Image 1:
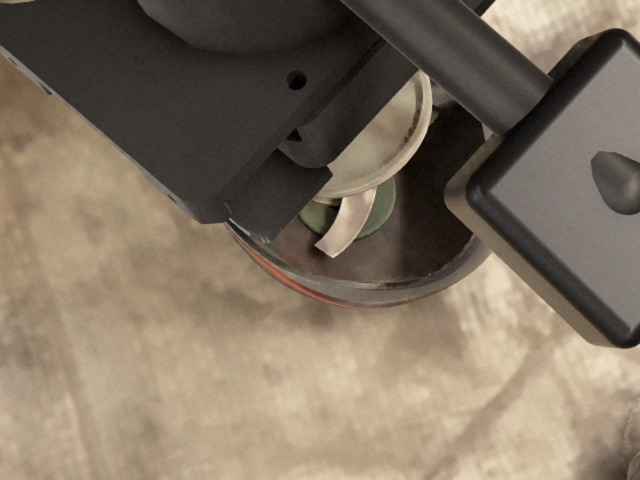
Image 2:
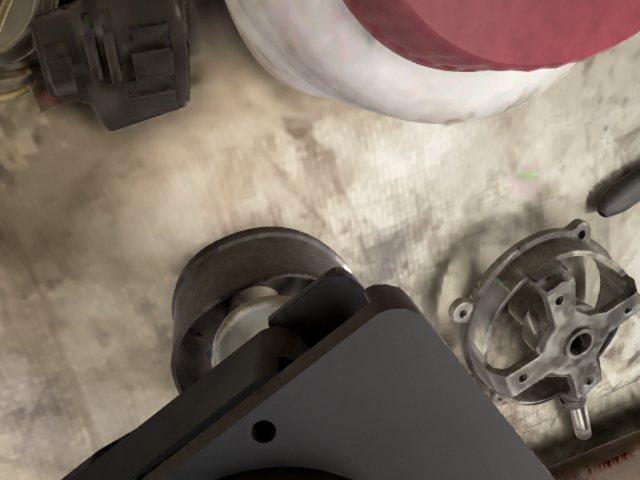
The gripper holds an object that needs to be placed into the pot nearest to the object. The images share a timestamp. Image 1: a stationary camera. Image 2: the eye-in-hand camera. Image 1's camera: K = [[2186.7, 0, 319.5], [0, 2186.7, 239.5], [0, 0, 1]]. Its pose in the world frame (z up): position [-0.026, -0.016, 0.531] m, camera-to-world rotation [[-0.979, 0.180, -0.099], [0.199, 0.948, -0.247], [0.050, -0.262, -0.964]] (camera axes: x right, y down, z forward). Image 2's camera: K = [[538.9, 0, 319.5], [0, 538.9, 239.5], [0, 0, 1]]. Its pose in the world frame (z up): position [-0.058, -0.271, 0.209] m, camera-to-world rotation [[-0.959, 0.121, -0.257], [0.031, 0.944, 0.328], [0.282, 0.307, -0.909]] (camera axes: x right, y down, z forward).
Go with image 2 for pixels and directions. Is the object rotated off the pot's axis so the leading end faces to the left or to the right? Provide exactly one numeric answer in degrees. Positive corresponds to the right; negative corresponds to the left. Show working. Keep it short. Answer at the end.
Leading end at [274, 351]
10 mm back along its center line: [276, 367]
If it were straight, that would be at [280, 366]
The difference has a component of 4.6 px to the left
At about 3.01 px/mm, that's 4.6 / 3.01 = 1.5 mm
Its tail end leans asin(1.5 / 10) = 9° that way, so its leading end points to the right
So: 9

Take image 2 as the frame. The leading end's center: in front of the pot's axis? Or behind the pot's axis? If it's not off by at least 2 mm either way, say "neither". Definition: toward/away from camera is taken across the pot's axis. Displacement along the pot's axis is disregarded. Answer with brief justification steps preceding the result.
Image 2: leading end at [274, 351], pot at [275, 366]
Image 1: leading end at [338, 109], pot at [348, 150]
Let g be the gap along the axis, d the offset away from image 2's camera, and s the offset to the right in image 2
s ≈ 1.6 mm
In image 2 it looks -4.9 mm out along the axis: 0.55 g + 0.83 d - 0.01 s = -4.9
In image 1 it looks 9.1 mm out along the axis: 0.31 g - 0.74 d + 0.59 s = 9.1
Solving: g = 4.7 mm, d = -9.0 mm
So: in front
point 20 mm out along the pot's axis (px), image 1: [354, 124]
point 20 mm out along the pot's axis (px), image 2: [288, 397]
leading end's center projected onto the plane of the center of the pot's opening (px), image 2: [272, 345]
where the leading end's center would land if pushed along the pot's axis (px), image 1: [337, 115]

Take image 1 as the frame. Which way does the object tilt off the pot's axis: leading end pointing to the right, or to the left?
right
